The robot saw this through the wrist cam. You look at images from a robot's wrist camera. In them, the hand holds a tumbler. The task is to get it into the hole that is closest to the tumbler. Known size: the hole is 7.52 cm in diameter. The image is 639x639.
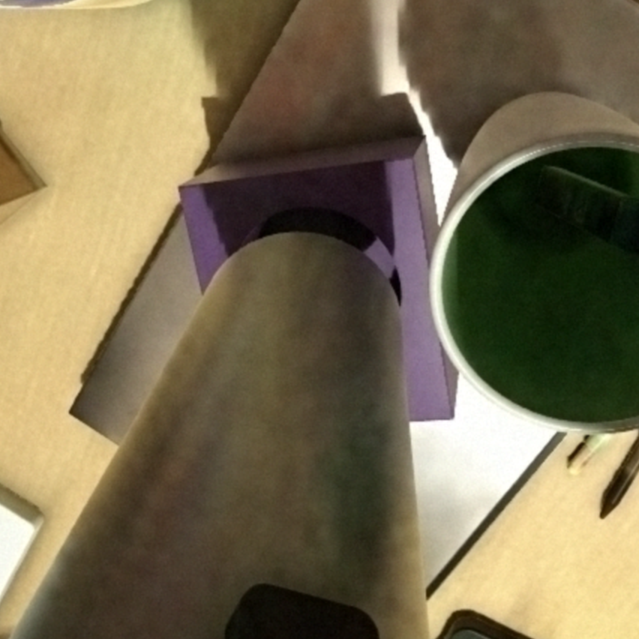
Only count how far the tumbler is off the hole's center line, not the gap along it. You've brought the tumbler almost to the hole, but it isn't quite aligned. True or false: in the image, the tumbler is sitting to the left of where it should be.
False
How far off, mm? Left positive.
-7 mm
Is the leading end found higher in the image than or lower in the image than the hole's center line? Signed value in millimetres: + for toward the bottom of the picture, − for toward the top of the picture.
-7
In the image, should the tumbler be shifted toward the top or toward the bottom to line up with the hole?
Toward the bottom
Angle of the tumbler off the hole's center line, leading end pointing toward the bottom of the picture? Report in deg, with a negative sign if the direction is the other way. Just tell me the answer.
-4
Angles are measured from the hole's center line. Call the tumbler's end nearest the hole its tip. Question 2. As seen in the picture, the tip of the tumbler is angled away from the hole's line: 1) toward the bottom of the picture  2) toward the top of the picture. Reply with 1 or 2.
2
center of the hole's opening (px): [314, 291]
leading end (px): [302, 321]
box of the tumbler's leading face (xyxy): [204, 230, 399, 404]
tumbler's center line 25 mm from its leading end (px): [294, 357]
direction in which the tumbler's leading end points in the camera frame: [0.01, -0.32, 0.95]
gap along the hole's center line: 47 mm
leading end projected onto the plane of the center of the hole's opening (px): [330, 276]
